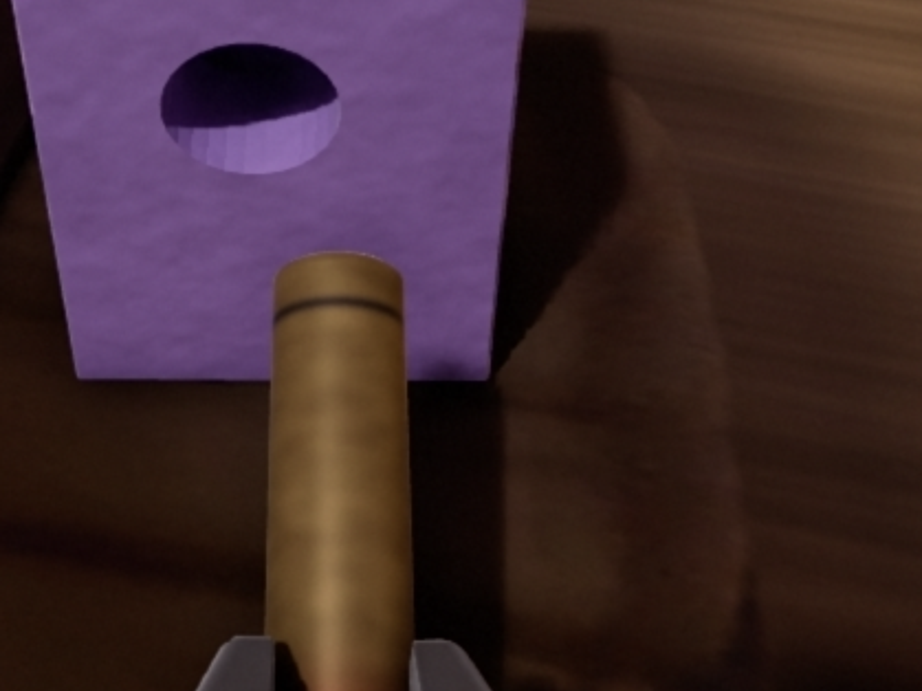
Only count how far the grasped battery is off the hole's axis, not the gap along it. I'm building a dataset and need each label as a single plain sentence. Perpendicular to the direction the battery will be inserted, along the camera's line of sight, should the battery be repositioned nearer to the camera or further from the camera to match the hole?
It should be repositioned nearer to the camera.
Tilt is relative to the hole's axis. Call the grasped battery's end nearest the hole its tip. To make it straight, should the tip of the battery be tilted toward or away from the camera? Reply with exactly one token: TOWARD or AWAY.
AWAY
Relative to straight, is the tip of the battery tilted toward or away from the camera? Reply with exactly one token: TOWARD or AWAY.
TOWARD
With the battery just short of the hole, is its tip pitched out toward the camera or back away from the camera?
Out toward the camera
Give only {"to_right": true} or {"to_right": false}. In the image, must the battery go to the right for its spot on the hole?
{"to_right": false}
